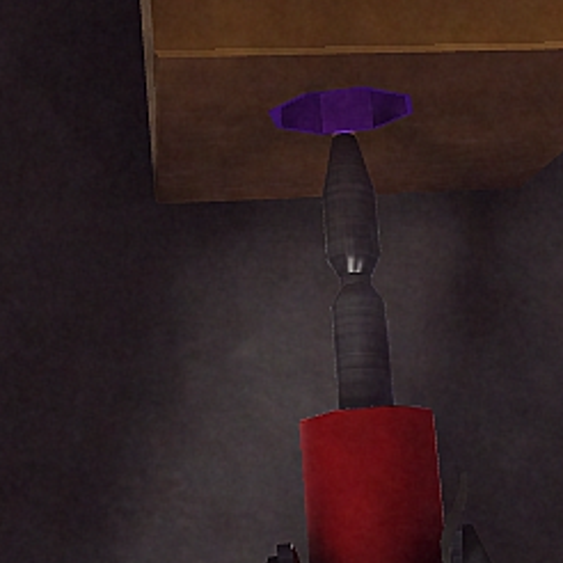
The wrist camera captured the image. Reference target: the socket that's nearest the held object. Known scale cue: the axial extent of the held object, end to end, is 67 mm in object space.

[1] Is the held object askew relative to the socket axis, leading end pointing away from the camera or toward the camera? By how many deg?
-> away, 7°

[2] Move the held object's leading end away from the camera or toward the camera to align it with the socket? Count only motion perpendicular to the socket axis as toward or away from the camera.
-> away

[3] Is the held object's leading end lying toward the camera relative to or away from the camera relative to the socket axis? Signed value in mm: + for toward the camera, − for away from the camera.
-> 7.9

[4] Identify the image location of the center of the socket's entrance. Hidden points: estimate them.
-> [341, 112]

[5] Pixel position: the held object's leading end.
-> [343, 136]

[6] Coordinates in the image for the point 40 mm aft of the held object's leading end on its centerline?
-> [373, 490]

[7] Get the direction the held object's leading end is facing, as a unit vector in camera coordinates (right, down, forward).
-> [-0.08, -0.98, 0.20]

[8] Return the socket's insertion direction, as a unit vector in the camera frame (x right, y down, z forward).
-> [-0.09, -0.99, 0.07]

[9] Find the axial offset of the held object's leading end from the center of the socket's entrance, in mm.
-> 5.3 mm

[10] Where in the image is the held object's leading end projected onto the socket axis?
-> [345, 155]

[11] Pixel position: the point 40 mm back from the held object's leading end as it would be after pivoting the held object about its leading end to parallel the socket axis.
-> [375, 492]
